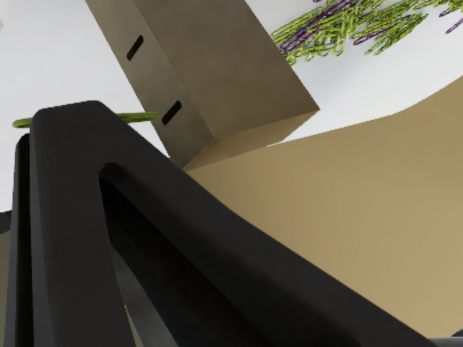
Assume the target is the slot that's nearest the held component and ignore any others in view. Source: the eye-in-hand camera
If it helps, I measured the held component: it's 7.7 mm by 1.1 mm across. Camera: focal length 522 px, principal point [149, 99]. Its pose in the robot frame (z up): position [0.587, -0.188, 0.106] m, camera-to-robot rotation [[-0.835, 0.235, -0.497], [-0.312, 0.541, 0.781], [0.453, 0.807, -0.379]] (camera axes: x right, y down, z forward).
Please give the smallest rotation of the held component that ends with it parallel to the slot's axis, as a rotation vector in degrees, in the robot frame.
[-1, -8, 1]
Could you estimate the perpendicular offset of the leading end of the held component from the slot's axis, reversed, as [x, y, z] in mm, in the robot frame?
[0.0, 0.1, -0.2]
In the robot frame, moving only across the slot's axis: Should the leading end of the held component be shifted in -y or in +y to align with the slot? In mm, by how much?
0.1 mm +y
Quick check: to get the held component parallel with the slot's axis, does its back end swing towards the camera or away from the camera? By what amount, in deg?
3 degrees towards
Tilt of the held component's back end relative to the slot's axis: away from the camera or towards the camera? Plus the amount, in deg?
3 degrees away
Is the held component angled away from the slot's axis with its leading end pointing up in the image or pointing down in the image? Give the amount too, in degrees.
8 degrees down
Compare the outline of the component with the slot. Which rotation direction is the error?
Clockwise
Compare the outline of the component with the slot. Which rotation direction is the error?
Clockwise
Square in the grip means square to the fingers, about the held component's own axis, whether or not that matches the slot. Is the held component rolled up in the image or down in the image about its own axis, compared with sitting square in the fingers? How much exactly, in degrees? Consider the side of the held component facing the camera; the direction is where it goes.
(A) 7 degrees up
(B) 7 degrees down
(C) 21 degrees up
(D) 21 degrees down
D
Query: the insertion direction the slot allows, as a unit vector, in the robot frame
[-0.99, 0.16, 0.00]
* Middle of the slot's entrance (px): [171, 113]
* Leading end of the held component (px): [157, 116]
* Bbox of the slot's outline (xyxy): [161, 100, 181, 125]
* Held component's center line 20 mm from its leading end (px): [74, 120]
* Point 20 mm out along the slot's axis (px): [96, 129]
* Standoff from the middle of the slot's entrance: 4.4 mm
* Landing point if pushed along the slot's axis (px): [172, 113]
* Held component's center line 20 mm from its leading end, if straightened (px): [78, 133]
